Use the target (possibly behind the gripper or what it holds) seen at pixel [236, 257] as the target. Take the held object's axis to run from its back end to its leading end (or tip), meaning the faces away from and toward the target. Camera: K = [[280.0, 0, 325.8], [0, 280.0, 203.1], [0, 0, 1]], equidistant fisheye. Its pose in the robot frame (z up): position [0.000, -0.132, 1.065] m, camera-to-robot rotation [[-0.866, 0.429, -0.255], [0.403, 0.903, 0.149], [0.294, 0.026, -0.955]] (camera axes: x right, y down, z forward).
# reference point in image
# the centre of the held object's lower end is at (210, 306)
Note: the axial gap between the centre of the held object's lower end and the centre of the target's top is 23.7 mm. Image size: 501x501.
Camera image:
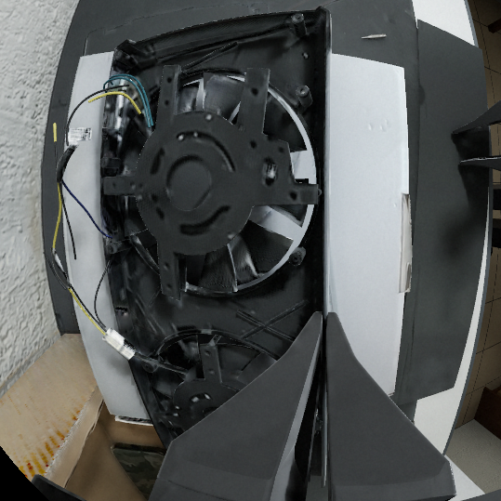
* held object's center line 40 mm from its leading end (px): (161, 352)
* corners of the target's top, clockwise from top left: (79, 54), (408, 67), (397, 395), (110, 417)
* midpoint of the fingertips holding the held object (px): (325, 322)
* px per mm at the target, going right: 1.9
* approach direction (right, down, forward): [-0.29, -0.03, 0.96]
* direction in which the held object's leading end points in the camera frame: [0.05, -0.06, 1.00]
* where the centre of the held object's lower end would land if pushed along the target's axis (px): (214, 289)

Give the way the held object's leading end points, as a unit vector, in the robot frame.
[-0.32, 0.11, -0.94]

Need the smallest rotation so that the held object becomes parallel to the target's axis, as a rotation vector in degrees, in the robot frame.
[-6, -19, 0]

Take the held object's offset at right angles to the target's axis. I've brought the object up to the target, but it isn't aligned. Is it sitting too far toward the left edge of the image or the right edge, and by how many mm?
The left edge, 8 mm

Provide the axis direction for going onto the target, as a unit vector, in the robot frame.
[0.00, 0.00, -1.00]

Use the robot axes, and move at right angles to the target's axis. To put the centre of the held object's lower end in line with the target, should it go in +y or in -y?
-y

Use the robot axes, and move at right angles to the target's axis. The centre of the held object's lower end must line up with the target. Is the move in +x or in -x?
-x

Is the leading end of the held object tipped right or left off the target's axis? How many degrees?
right, 18.7°

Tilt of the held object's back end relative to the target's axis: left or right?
left

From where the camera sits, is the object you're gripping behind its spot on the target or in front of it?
Behind

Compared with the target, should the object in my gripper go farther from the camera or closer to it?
It should go closer to the camera.

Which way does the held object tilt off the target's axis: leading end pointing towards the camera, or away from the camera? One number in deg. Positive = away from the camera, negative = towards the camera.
-7.3

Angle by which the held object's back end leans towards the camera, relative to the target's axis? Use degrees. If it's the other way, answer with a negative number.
-7.3
